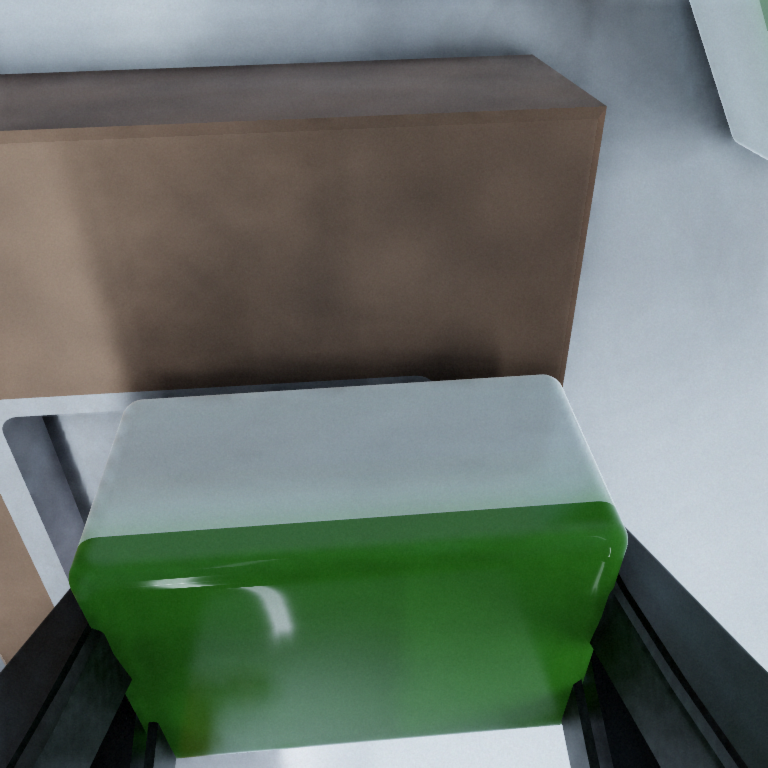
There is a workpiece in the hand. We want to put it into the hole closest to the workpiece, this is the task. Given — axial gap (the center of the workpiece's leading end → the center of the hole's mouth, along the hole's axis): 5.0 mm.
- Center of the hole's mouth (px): (227,511)
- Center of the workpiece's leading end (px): (352,486)
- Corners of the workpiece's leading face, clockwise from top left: (124,393), (558,366), (524,556), (187,581)
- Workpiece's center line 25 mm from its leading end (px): (361,658)
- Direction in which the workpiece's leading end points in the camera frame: [-0.08, -0.62, 0.78]
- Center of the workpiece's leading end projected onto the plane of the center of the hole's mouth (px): (350,461)
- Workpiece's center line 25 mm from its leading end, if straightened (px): (359,649)

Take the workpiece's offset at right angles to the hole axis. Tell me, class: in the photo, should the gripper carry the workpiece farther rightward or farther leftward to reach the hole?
It should carry it farther leftward.

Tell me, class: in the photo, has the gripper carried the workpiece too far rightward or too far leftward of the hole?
It has carried it too far rightward.

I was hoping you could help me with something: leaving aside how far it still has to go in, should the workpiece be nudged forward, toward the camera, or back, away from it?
back

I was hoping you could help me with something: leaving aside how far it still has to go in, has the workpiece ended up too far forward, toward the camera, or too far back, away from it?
forward

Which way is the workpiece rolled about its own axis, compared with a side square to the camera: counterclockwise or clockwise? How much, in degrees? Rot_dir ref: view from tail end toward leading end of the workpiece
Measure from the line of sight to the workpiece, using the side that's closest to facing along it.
Counterclockwise, 1°

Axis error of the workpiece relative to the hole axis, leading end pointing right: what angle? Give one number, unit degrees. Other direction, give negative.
-1

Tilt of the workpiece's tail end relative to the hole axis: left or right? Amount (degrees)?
Right, 1°

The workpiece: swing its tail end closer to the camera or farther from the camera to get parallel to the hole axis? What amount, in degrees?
Closer, 4°

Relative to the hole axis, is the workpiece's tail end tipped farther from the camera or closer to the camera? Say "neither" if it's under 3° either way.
Farther
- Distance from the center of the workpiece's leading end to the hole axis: 0.0204 m
